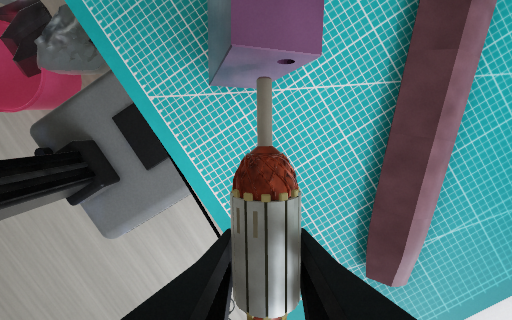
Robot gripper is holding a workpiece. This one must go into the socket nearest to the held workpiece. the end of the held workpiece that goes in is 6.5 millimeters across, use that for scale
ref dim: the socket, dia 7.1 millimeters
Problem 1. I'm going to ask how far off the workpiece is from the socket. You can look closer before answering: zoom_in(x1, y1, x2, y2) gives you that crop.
zoom_in(200, 20, 320, 140)
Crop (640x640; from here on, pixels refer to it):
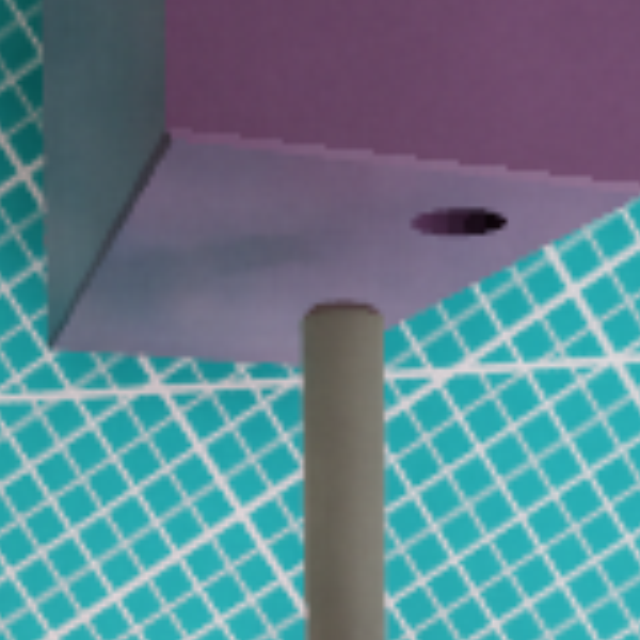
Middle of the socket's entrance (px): (458, 223)
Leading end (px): (342, 308)
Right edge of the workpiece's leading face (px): (384, 307)
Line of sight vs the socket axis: 75°

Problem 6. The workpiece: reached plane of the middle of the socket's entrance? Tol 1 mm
No
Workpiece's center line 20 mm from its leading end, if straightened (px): (338, 565)
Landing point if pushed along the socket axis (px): (343, 231)

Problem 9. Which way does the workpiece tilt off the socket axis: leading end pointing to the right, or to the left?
Left

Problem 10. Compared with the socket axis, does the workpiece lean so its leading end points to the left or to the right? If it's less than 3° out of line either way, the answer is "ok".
ok
